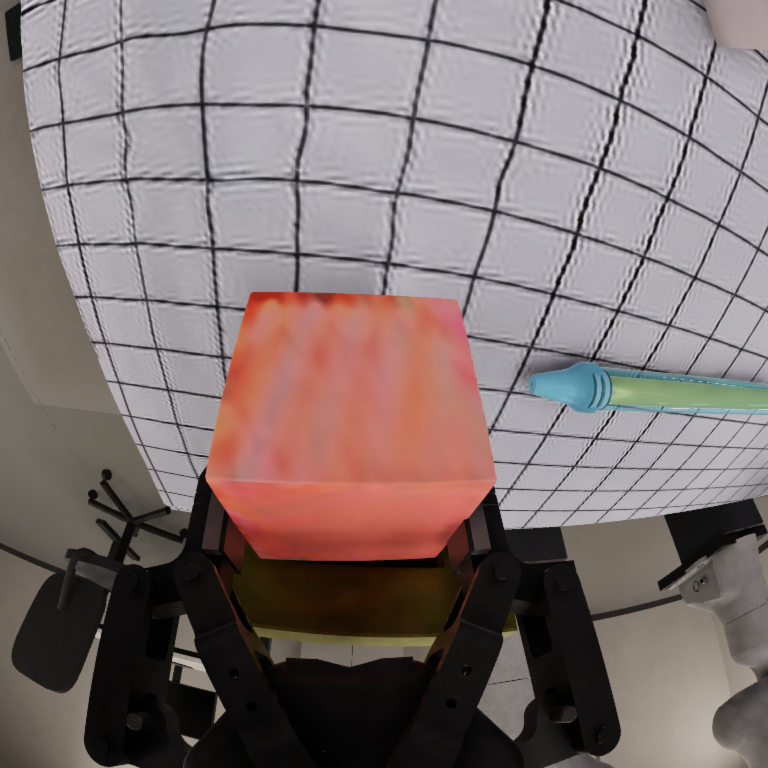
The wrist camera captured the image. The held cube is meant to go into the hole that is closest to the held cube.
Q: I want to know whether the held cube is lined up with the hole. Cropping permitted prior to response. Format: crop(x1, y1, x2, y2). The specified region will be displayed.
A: crop(140, 290, 520, 670)
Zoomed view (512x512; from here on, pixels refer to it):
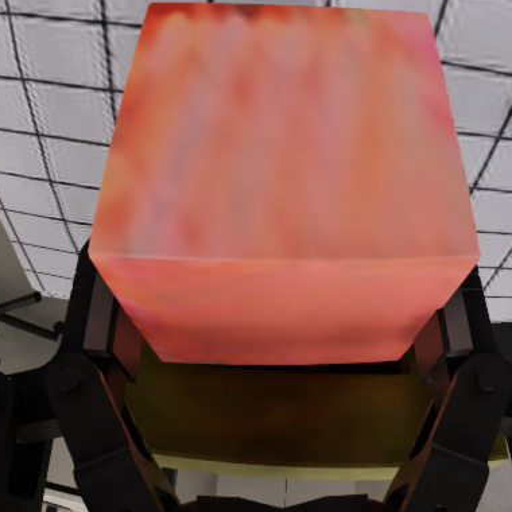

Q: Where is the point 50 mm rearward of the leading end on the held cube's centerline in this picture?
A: [279, 164]

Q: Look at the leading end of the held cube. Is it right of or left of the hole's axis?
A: left

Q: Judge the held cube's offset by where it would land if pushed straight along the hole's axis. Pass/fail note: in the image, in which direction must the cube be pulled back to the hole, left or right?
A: Right

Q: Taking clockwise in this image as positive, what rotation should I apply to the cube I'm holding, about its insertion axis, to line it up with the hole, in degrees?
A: +4.1°

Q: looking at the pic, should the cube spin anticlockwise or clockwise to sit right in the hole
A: clockwise

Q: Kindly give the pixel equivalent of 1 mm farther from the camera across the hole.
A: 2.6

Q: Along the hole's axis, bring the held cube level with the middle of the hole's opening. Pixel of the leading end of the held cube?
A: [276, 268]

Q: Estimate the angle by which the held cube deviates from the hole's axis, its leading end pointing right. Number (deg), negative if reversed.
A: -0.7

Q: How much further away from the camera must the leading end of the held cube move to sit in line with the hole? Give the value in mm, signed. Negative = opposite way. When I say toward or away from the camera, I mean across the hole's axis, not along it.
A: +0.2

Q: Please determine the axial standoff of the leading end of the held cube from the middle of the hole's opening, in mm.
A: 6.0 mm

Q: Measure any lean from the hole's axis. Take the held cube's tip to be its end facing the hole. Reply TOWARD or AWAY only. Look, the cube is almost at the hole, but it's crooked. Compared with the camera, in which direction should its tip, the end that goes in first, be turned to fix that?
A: TOWARD

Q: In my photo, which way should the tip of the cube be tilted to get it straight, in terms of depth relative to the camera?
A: Toward the camera

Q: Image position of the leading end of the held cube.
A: [276, 258]

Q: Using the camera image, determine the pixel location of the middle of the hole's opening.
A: [292, 269]

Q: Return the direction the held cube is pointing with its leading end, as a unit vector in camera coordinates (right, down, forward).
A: [-0.10, 0.65, 0.76]
